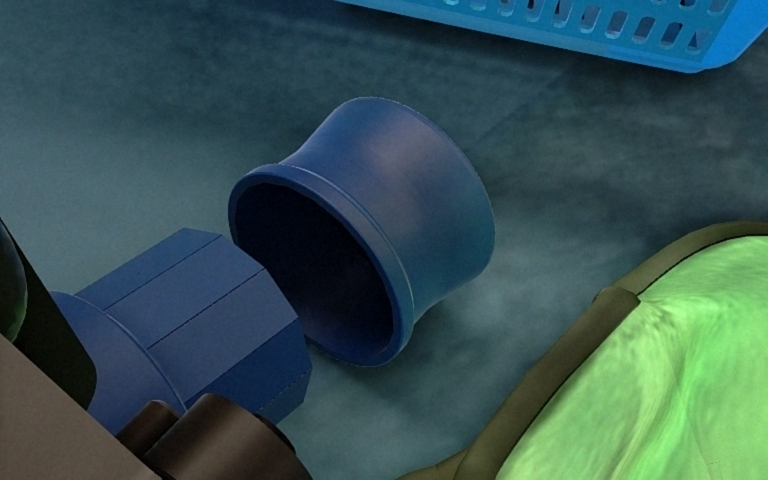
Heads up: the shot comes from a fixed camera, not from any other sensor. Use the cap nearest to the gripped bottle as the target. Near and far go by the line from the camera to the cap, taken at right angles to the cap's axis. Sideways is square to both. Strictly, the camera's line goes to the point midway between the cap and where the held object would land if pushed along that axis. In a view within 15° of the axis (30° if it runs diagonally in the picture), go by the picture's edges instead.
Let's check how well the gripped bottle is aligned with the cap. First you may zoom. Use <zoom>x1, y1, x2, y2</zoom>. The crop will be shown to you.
<zoom>0, 0, 440, 440</zoom>
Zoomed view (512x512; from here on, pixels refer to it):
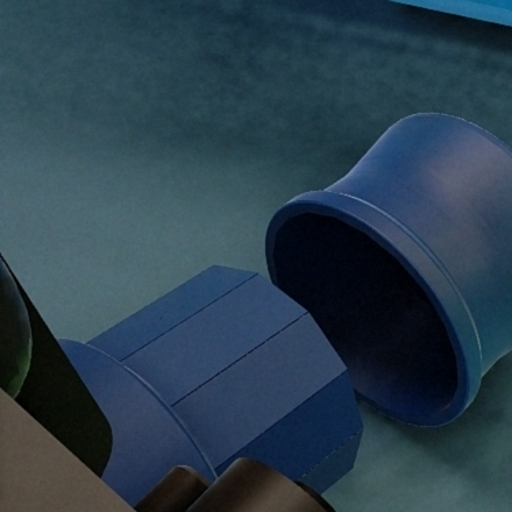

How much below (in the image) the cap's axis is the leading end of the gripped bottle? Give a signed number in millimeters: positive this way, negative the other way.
-2.8

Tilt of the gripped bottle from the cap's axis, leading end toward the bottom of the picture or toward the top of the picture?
down

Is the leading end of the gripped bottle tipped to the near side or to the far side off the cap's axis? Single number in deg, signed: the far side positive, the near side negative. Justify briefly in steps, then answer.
If it were straight, the gripped bottle would be seen about 65° from end-on
It's seen about 58° from end-on
Its tail end leans 65 - 58 = 7° to the near side, so its leading end points to the far side
Final answer: 7
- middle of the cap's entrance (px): [362, 318]
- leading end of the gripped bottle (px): [268, 375]
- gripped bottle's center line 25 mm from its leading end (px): [155, 456]
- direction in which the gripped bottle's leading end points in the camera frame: [0.61, -0.45, 0.65]
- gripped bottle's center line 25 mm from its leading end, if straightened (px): [155, 469]
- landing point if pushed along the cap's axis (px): [349, 308]
